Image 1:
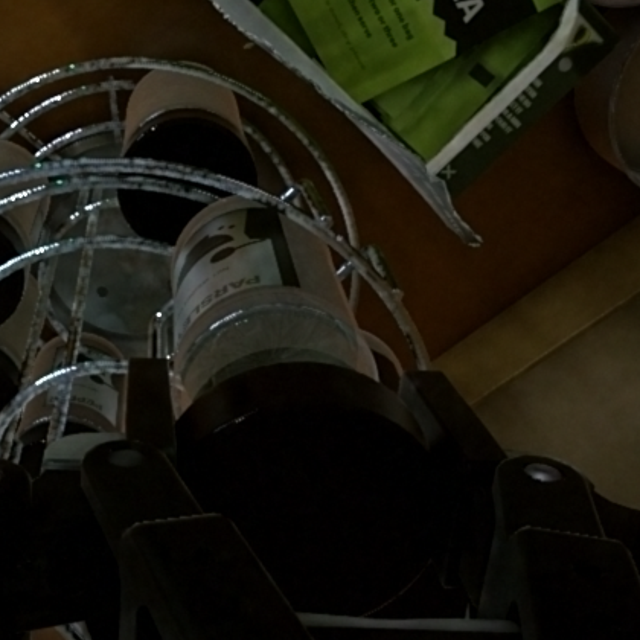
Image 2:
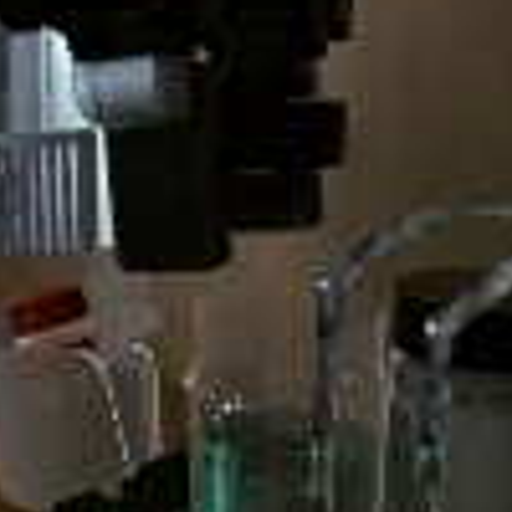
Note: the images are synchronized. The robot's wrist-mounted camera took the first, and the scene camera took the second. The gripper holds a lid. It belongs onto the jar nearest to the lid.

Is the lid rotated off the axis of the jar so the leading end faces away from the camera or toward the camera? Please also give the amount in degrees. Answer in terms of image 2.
0.1° toward
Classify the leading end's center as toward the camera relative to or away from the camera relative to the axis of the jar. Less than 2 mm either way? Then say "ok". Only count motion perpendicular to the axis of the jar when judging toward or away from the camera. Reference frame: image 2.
ok
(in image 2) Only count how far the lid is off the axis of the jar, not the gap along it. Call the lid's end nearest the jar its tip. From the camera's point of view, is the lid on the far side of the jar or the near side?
The far side
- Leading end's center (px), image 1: (291, 478)
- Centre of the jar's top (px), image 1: (275, 399)
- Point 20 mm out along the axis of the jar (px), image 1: (285, 451)
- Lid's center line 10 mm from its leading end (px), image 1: (299, 516)
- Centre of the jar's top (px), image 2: (289, 369)
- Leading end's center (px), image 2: (236, 158)
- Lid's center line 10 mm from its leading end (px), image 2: (238, 109)
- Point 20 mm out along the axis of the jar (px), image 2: (290, 278)
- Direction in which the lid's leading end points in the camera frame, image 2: [-0.03, 0.95, 0.30]
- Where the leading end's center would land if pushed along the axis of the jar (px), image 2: (236, 367)
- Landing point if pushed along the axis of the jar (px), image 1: (266, 352)
